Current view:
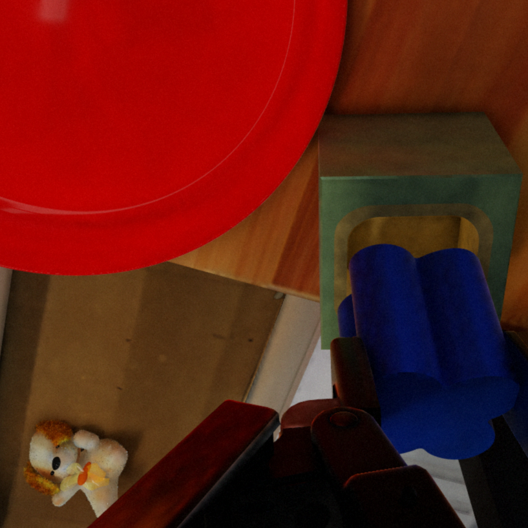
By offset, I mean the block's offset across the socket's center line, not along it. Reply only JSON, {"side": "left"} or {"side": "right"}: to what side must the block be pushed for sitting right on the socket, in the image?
{"side": "right"}
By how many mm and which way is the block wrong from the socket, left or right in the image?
2.4 mm left
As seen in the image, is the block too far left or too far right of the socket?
Too far left
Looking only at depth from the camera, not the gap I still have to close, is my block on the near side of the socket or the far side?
It's on the near side.
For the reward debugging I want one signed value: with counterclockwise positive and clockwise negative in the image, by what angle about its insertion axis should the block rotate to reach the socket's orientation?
8°
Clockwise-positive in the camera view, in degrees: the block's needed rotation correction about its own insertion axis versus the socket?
-8°
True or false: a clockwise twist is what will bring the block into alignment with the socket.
False
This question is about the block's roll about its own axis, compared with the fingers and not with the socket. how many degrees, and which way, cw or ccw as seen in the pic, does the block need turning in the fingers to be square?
9° ccw
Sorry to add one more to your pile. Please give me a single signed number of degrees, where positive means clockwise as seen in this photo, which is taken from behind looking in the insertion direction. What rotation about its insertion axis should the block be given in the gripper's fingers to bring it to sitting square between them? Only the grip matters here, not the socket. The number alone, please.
-9
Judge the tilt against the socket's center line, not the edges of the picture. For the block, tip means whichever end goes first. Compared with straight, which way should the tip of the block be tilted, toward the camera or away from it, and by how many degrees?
Away from the camera, 13°
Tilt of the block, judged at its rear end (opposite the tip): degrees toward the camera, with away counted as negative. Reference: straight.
-13°
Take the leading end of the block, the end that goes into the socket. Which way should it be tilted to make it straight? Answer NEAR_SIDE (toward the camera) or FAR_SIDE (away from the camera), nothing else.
FAR_SIDE
